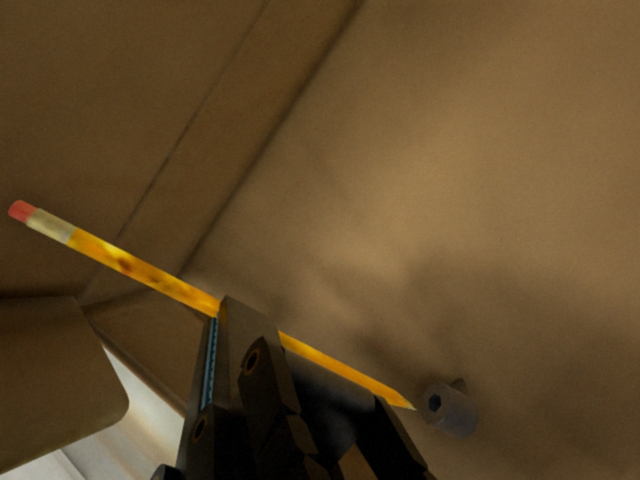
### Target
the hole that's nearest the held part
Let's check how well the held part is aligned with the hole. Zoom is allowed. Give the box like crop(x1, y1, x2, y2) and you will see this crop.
crop(360, 360, 480, 480)
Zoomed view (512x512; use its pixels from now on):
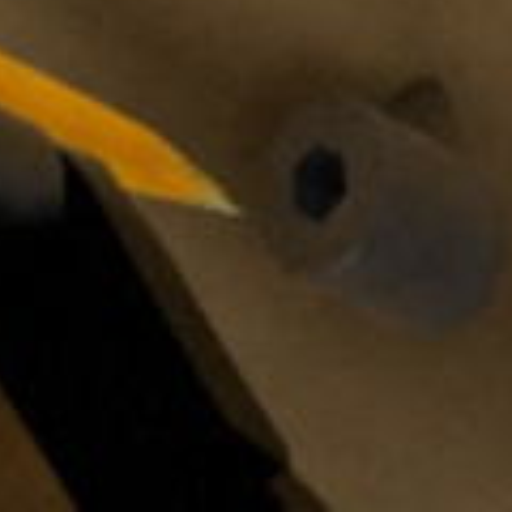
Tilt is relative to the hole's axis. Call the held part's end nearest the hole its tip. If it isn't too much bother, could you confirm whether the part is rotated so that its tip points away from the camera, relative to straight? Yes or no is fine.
Yes
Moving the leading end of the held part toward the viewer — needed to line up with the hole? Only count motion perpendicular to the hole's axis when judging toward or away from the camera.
no
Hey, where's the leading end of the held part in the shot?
(243, 212)
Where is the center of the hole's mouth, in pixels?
(318, 182)
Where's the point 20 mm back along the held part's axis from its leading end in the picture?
(125, 152)
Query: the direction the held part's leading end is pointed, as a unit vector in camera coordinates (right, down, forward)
[0.78, 0.51, 0.37]
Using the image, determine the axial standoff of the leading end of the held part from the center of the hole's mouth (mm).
9.8
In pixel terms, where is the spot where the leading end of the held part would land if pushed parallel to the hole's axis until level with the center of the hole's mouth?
(305, 243)
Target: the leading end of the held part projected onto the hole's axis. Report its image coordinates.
(258, 151)
